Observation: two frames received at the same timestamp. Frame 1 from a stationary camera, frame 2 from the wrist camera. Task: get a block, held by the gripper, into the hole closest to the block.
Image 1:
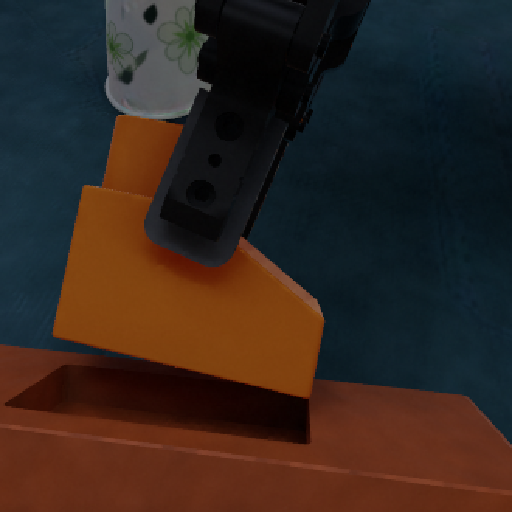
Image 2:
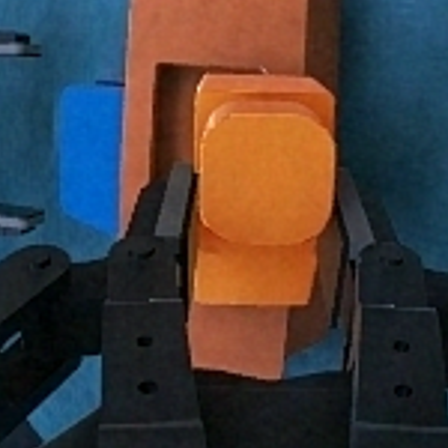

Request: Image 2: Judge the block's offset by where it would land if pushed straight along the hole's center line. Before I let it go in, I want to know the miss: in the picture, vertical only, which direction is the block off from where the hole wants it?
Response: Down

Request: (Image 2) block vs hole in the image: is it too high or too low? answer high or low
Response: low

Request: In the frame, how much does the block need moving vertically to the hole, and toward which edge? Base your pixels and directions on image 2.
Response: 2.0 mm, toward the top edge

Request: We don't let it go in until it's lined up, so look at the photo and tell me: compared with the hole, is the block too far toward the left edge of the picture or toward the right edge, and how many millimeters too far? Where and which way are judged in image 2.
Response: Toward the right edge, 15.2 mm

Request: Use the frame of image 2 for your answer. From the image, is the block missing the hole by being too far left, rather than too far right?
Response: No

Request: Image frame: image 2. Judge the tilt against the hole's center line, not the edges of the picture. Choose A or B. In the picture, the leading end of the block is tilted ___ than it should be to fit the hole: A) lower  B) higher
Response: B

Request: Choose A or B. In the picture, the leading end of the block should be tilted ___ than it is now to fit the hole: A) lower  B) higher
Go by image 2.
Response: A

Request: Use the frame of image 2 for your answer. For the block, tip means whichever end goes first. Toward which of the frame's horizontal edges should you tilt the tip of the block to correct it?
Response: Toward the bottom edge
